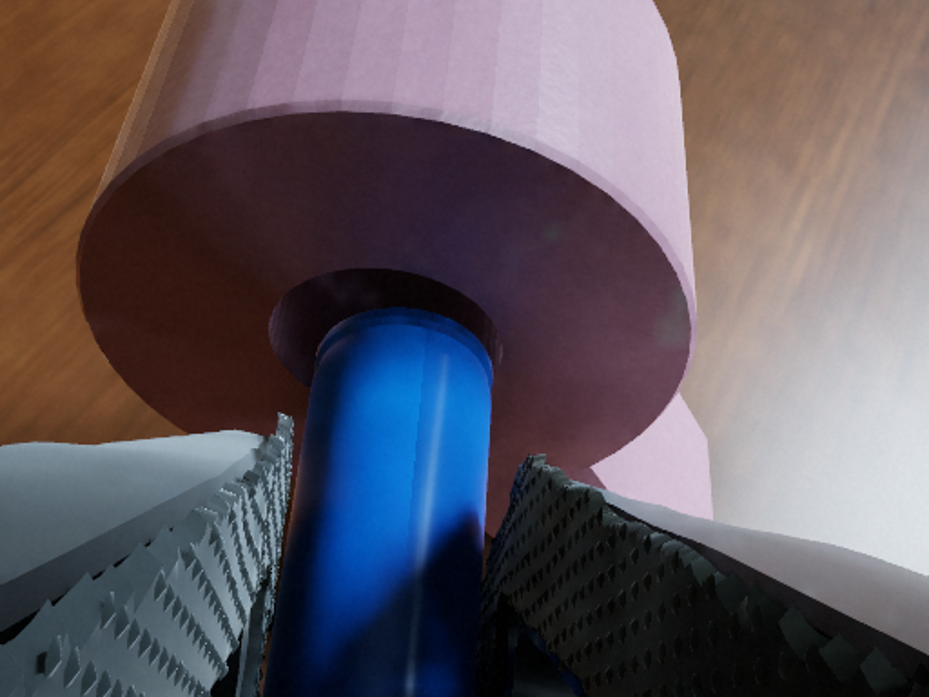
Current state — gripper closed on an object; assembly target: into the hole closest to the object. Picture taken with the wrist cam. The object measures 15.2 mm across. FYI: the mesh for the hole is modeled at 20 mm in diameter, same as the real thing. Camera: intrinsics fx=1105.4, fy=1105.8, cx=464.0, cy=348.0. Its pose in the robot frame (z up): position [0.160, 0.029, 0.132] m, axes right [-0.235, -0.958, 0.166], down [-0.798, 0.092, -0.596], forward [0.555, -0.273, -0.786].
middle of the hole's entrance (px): (385, 346)
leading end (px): (404, 368)
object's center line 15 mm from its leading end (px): (388, 515)
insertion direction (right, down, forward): [0.07, -0.79, 0.61]
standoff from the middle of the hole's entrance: 1.5 mm
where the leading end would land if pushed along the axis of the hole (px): (406, 354)
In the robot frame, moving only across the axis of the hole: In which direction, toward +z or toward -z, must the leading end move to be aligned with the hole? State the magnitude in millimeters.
+z, 0.7 mm
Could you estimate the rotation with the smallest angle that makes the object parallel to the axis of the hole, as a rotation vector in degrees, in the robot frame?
[-1, -5, -1]
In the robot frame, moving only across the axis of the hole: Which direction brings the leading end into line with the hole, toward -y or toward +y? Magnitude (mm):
+y, 1.8 mm
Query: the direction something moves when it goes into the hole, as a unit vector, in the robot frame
[0.95, -0.31, 0.00]
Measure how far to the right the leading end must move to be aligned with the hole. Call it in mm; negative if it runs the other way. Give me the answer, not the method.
-1.8
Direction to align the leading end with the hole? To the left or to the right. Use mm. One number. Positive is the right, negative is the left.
-1.8
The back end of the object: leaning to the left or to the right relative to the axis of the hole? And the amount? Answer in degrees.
right, 1 degree
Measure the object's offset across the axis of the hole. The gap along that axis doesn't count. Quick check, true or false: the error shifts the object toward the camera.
False
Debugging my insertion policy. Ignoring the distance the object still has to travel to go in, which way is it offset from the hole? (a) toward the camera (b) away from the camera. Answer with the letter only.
b
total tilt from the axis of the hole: 5 degrees
